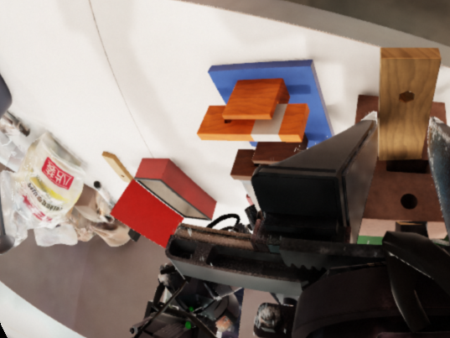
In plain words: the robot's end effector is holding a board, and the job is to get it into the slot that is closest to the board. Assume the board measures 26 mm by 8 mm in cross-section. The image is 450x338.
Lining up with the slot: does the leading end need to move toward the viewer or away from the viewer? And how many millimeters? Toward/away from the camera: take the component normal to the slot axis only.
Toward, 0.8 mm
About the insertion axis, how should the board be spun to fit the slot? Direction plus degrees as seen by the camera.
CW 5.2°
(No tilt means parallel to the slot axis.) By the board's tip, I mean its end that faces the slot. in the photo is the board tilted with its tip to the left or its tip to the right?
right
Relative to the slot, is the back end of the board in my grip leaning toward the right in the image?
No
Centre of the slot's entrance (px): [408, 165]
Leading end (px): [399, 154]
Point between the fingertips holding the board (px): [403, 121]
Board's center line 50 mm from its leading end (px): [405, 99]
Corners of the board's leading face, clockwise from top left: [378, 150], [419, 148], [421, 159], [378, 161]
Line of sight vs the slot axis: 31.6 deg
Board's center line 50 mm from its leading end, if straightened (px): [411, 100]
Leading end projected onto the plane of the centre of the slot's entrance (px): [397, 161]
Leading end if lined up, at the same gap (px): [410, 158]
